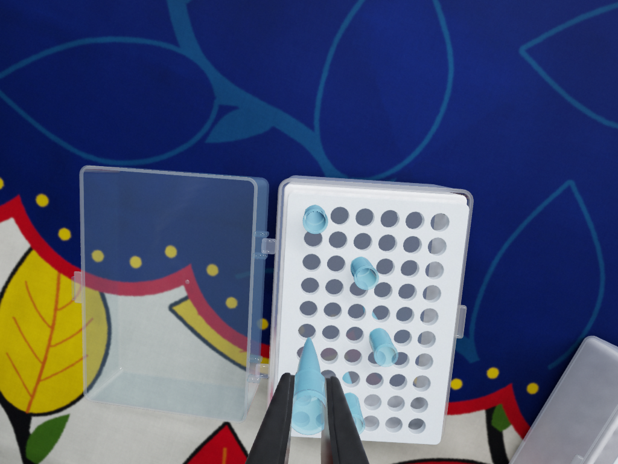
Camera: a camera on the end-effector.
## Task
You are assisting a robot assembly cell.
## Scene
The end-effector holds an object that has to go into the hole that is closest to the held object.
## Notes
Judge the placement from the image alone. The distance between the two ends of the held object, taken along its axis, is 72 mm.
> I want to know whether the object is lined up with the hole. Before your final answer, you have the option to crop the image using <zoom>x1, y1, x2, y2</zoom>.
<zoom>260, 290, 370, 400</zoom>
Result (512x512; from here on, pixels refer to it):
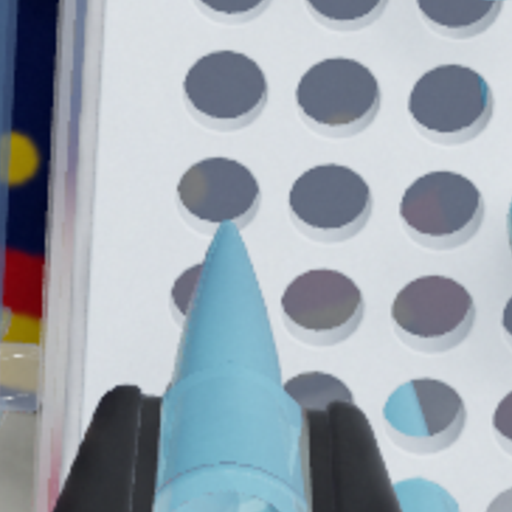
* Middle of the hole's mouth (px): [224, 92]
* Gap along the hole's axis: 33 mm
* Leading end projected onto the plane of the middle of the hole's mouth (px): [226, 92]

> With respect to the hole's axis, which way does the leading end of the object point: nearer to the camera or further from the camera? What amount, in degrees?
Further, 10 degrees

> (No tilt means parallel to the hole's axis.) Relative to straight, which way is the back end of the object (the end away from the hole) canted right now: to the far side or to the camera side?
Camera side
